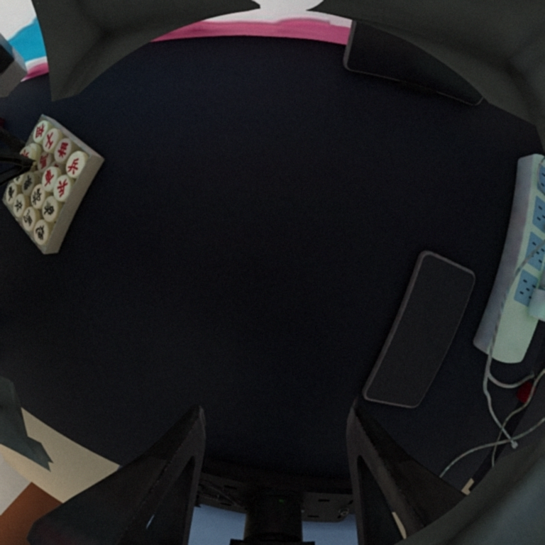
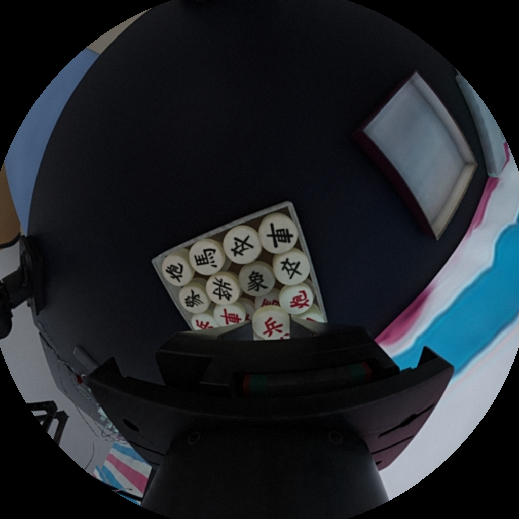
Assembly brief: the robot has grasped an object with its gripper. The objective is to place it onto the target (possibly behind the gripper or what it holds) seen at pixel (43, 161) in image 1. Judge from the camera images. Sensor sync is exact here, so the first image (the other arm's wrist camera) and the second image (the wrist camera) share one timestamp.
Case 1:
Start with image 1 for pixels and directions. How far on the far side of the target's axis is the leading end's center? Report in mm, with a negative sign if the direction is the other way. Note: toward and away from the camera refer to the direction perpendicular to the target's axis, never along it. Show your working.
Image 1: leading end at (29, 159), target at (43, 161)
Image 2: leading end at (271, 318), target at (270, 306)
Let g be the gap along the axis, d the offset away from image 1's camera, and s the offset downward in image 1
s ≈ 2.1 mm
In image 1 it looks 17.5 mm out along the axis: 0.79 g + 0.61 d = 17.5
In image 2 it looks 9.3 mm out along the axis: 0.55 g - 0.48 d - 0.68 s = 9.3
Solving: g = 20.9 mm, d = 1.6 mm
Answer: 1.6
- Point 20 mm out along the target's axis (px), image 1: (31, 158)
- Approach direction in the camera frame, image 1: [0.03, -0.13, 0.99]
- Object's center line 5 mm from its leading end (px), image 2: (271, 322)
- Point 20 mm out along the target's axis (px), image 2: (270, 320)
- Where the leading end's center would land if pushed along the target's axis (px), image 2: (270, 303)
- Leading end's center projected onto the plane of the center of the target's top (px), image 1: (42, 162)
